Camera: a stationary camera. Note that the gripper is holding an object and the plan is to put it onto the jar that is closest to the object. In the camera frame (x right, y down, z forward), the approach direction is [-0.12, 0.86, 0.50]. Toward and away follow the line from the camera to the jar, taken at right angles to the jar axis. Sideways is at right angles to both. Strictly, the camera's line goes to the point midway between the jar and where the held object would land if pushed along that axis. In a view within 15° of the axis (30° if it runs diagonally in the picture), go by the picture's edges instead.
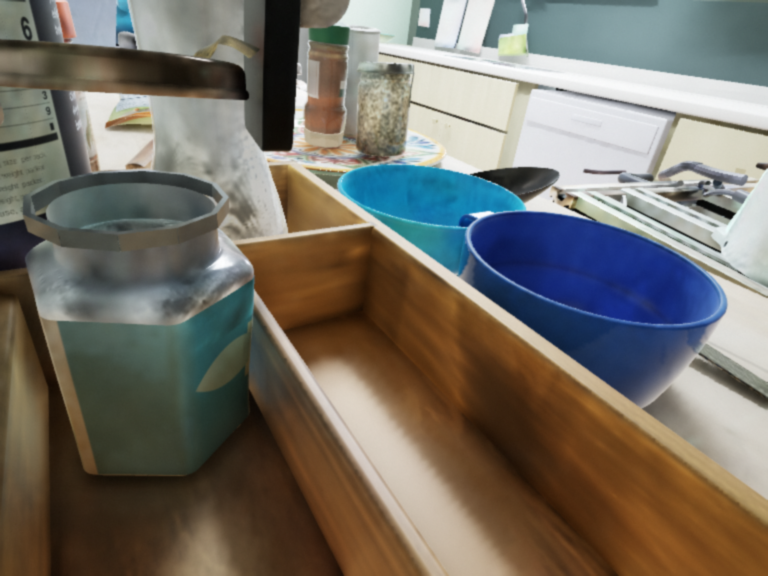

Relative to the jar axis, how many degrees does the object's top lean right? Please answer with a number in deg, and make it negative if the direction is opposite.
1
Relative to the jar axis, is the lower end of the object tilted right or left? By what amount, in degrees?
1 deg left
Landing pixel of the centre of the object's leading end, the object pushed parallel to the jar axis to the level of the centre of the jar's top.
x=142, y=203
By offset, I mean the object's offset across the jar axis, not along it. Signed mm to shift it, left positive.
1.8 mm
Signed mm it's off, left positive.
-1.8 mm
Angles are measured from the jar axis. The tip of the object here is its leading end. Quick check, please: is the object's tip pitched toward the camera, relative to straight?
Yes
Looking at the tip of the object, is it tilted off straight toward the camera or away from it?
Toward
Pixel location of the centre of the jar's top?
x=132, y=196
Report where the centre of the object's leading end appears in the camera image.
x=125, y=93
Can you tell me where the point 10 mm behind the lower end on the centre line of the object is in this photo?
x=117, y=39
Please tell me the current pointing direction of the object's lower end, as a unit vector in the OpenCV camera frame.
[-0.06, 0.93, 0.37]
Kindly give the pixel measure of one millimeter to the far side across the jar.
1.4
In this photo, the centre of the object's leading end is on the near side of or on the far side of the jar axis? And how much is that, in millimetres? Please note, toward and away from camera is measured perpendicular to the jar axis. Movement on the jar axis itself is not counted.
5.0 mm to the near side
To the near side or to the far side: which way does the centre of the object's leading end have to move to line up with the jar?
Far side
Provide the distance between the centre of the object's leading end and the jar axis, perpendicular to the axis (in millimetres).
5.3
